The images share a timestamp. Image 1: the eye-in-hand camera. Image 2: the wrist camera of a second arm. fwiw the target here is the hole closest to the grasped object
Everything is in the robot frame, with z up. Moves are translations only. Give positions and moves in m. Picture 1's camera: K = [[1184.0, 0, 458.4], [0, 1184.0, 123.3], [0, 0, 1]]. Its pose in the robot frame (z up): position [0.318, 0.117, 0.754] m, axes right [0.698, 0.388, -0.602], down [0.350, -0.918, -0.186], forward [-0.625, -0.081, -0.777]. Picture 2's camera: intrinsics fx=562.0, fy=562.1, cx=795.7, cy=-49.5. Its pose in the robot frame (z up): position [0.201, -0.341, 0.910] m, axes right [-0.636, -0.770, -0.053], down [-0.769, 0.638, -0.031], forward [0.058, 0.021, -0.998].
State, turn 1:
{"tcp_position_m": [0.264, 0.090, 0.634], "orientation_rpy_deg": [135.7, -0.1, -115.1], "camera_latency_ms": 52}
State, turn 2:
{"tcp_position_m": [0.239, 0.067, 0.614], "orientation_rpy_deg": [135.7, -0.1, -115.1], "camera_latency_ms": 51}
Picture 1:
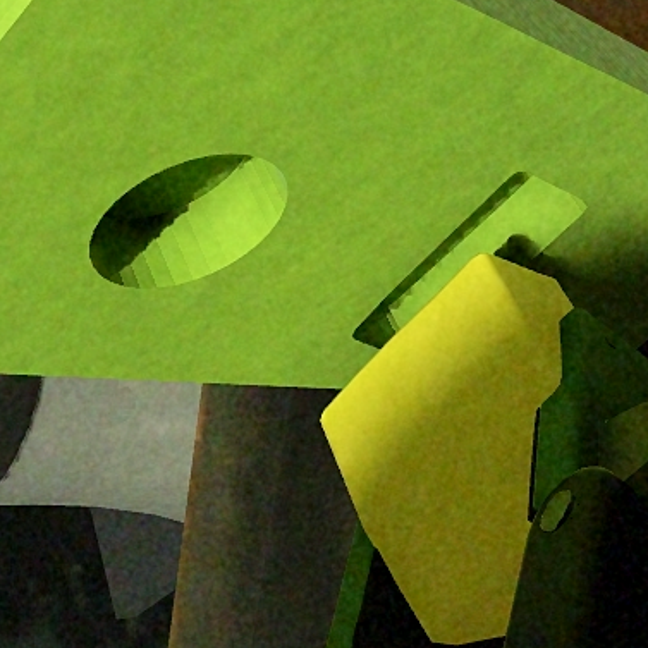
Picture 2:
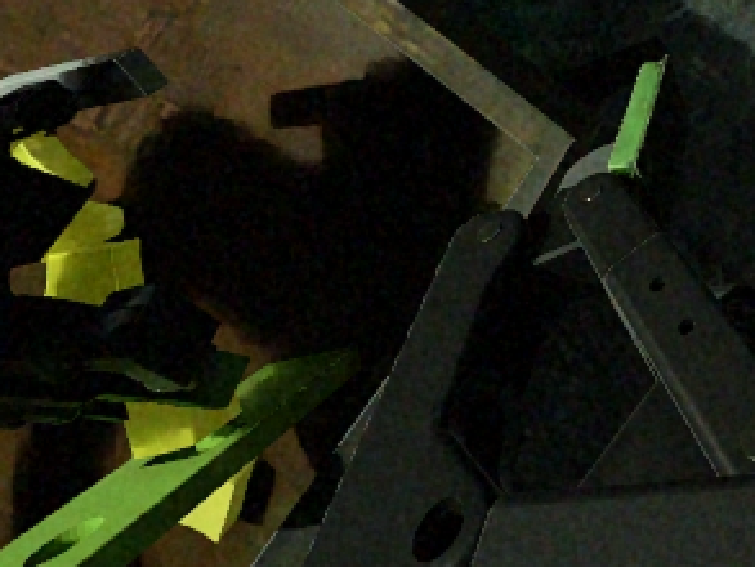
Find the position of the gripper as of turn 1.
[0.264, 0.090, 0.634]
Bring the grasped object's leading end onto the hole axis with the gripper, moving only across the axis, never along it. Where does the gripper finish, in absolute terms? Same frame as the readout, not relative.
[0.242, 0.073, 0.607]
